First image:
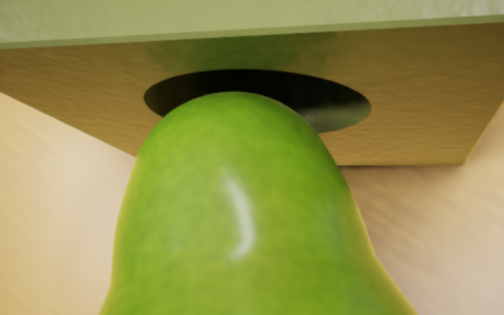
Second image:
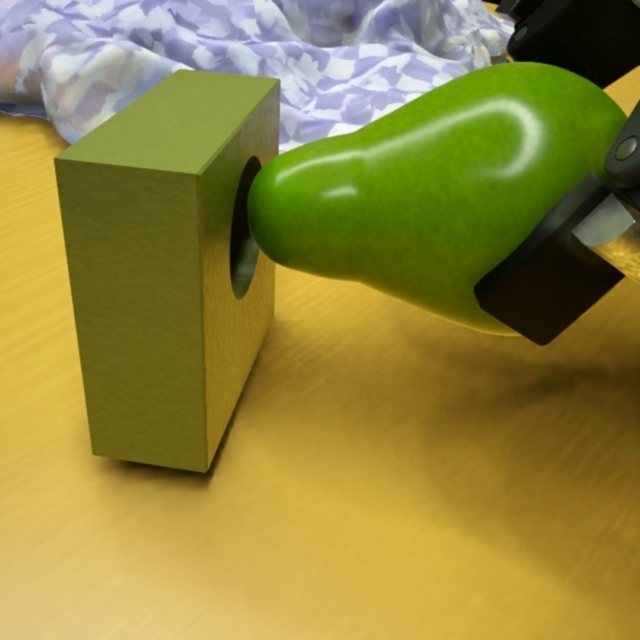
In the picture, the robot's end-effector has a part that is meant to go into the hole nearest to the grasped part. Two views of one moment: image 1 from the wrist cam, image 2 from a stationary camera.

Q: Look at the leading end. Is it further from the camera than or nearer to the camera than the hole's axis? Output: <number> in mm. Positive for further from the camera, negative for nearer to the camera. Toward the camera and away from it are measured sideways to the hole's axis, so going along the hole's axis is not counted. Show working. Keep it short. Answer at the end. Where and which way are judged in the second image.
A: The second image: leading end at [248, 212], hole at [248, 228]
The first image: leading end at [221, 104], hole at [256, 109]
Let g be the gap along the axis, d the offset away from the second image's camera, and s the offset downward in the second image
s ≈ -4.0 mm
In the second image it looks -0.4 mm out along the axis: 0.98 g + 0.21 d = -0.4
In the first image it looks -5.7 mm across the axis (right is positive): 0.98 d - 0.19 s = -5.7
Solving: g = 1.0 mm, d = -6.6 mm
=> -6.6

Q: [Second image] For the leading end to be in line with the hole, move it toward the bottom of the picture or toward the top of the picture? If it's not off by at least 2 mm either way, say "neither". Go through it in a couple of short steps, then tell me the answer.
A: Leading end at [248, 212], hole at [248, 228]
Gap along the axis ≈ 1.0 mm
Pushed straight in, it lands at [244, 212]
Its miss has a component of 15.7 px toward the top of the picture
Scale that way ≈ 3.9 px/mm
Offset = 15.7 / 3.9 = 4.0 mm
=> Down

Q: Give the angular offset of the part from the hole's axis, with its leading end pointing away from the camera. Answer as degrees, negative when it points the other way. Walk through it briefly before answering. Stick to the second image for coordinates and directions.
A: If it were straight, the part would be seen about 77° from end-on
It's seen about 87° from end-on
Its tail end leans 87 - 77 = 10° further from the camera, so its leading end points nearer to the camera
=> -10

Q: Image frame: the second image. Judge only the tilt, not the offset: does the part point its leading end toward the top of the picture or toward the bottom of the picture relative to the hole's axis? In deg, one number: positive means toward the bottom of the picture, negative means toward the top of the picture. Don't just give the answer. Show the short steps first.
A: Leading end at [248, 212]
50 mm back along its center line: [443, 206]
If it were straight, that would be at [445, 236]
The difference has a component of 30.6 px toward the top of the picture
At about 4.02 px/mm, that's 30.6 / 4.02 = 7.6 mm
Its tail end leans asin(7.6 / 50) = 9° that way, so its leading end points toward the bottom of the picture
=> 9
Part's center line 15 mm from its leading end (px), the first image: [232, 195]
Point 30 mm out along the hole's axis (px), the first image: [247, 292]
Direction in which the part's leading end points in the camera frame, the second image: [-1.00, 0.04, -0.03]
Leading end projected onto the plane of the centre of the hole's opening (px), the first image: [221, 98]
